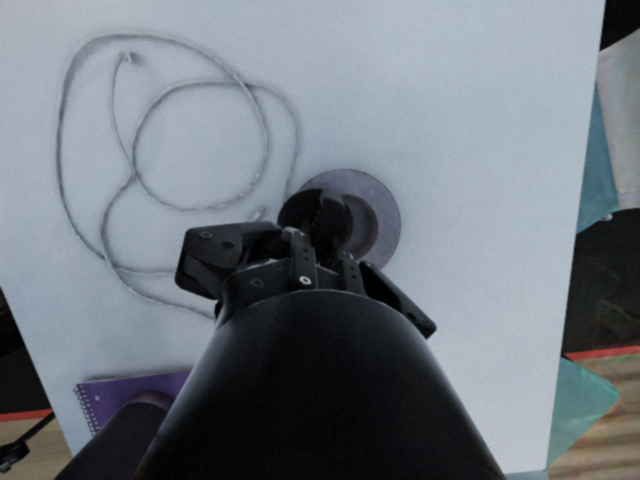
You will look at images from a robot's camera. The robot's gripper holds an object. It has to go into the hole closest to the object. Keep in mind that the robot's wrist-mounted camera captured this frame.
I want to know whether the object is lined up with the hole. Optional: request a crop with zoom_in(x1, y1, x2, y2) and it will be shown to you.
zoom_in(200, 120, 420, 340)
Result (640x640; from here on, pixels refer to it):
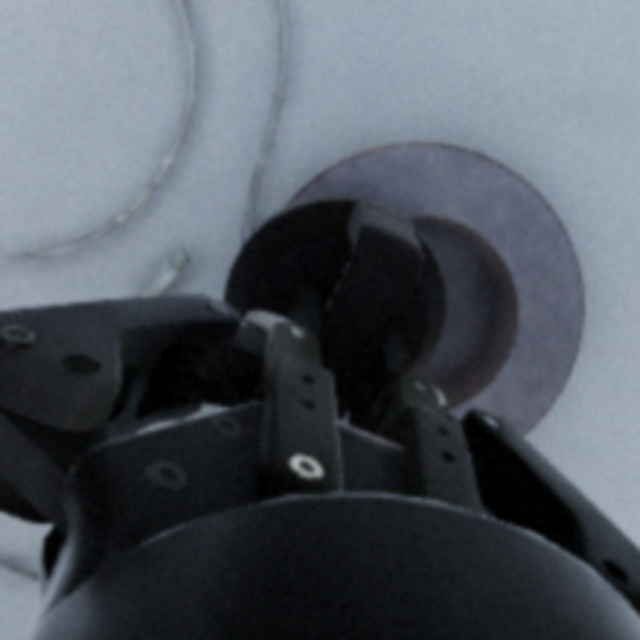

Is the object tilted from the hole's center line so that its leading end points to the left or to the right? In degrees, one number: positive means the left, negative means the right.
0

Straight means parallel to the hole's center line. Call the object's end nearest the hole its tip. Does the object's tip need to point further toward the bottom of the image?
Yes

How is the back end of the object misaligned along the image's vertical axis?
Tilted down

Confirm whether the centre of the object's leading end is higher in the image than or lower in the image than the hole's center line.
higher

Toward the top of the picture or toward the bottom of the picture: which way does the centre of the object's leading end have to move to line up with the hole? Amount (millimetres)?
down, 8 mm

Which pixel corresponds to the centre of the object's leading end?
(335, 301)

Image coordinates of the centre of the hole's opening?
(416, 319)

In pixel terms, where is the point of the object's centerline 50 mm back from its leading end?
(336, 354)

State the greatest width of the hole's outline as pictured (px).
207 px

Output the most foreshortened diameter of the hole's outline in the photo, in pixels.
199 px

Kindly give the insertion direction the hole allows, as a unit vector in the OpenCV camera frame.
[-0.02, -0.19, 0.98]

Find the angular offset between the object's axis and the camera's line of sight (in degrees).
18°

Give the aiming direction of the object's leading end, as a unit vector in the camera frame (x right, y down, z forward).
[-0.03, -0.38, 0.92]

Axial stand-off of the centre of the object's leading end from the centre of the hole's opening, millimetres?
Unclear when looking along the axis: roughly 0 to 17 mm. A look from the side would help.

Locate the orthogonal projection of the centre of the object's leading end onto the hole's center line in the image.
(418, 322)

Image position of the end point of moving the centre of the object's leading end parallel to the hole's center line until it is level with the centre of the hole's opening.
(335, 299)

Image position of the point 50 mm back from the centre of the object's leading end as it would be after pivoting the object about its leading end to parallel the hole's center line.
(334, 321)
